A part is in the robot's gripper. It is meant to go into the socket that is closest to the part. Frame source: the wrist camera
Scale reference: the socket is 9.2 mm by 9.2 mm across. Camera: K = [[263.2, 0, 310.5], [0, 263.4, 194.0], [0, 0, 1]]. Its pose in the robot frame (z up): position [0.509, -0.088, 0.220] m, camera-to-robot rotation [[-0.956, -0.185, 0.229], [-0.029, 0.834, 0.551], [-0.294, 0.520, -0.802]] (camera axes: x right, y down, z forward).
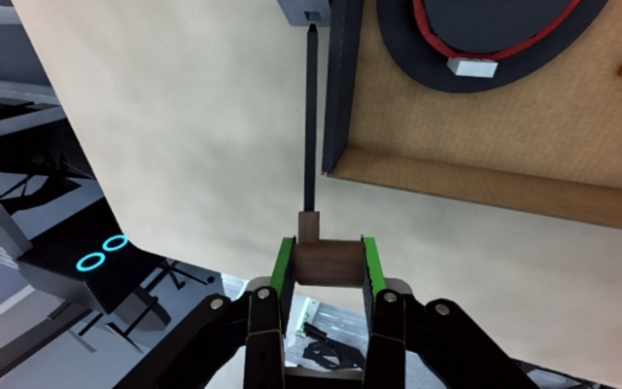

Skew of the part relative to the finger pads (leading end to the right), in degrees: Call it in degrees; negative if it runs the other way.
+1
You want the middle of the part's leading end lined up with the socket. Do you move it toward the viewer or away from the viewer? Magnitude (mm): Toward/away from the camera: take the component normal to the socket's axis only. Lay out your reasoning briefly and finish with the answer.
Leading end at (313,24), socket at (313,16)
Gap along the axis ≈ 5.9 mm
Pushed straight in, it lands at (314,14)
Its miss has a component of 2.8 px toward the viewer
Scale that way ≈ 1.04 px/mm
Offset = 2.8 / 1.04 = 2.7 mm
Answer: away, 2.7 mm
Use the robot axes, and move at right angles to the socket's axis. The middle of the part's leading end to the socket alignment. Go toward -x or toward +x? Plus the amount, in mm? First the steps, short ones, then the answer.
Move to the right ≈ -0.7 mm, along [-0.94, 0.17, -0.28]
Move away from the viewer ≈ 2.7 mm, along [0.33, 0.48, -0.82]
x: -0.7 × -0.94 + 2.7 × 0.33 = 1.5 mm
Answer: +x, 1.5 mm
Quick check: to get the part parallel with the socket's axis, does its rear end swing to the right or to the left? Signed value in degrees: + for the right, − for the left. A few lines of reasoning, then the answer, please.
Leading end at (313,24)
50 mm back along its center line: (311,112)
If it were straight, that would be at (298,113)
The difference has a component of 12.7 px to the right
At about 1.75 px/mm, that's 12.7 / 1.75 = 7.3 mm
Its rear end leans asin(7.3 / 50) = 8° that way, so its leading end points to the left
Answer: -8
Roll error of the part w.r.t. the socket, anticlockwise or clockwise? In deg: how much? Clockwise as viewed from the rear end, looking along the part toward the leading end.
Unclear from this view: probably between 13° clockwise and 25° anticlockwise. A closer look or another angle would help.
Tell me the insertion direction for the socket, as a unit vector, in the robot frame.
[0.00, -0.86, -0.50]
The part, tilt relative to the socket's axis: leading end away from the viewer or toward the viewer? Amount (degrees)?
away, 6°
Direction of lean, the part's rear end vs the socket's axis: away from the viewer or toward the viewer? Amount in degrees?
toward, 6°
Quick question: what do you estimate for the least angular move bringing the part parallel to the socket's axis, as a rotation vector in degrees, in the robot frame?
[-3, 5, -8]
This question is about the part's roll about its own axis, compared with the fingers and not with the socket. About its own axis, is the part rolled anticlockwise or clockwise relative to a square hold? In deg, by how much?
Hard to tell from this view: probably between 14° clockwise and 25° anticlockwise. I'd look again from closer, or from another side.
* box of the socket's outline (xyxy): [303, 11, 322, 21]
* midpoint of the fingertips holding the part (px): (328,253)
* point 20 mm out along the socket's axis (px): (307,52)
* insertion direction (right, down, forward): [0.17, -0.98, -0.07]
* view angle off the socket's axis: 61°
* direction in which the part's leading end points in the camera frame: [0.02, -1.00, 0.01]
